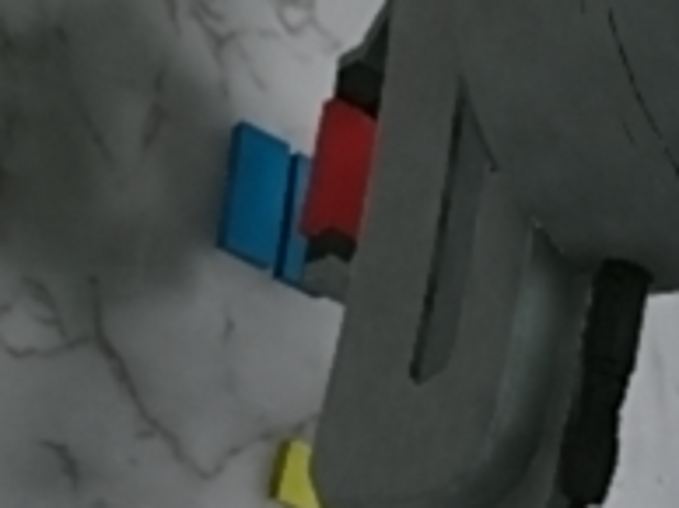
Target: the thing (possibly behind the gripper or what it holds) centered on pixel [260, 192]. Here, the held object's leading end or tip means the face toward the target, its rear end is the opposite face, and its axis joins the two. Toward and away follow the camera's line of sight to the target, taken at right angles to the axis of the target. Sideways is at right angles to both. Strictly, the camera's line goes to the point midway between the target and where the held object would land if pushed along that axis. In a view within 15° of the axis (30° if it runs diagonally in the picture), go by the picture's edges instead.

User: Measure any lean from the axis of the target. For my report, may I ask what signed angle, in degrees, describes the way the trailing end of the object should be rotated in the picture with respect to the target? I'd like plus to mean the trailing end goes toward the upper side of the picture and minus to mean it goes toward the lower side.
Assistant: +4°
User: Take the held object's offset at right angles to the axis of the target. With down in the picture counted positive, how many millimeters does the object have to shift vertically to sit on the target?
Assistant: -4 mm
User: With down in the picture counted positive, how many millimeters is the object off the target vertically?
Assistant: 4 mm
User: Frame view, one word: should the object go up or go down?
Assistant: up
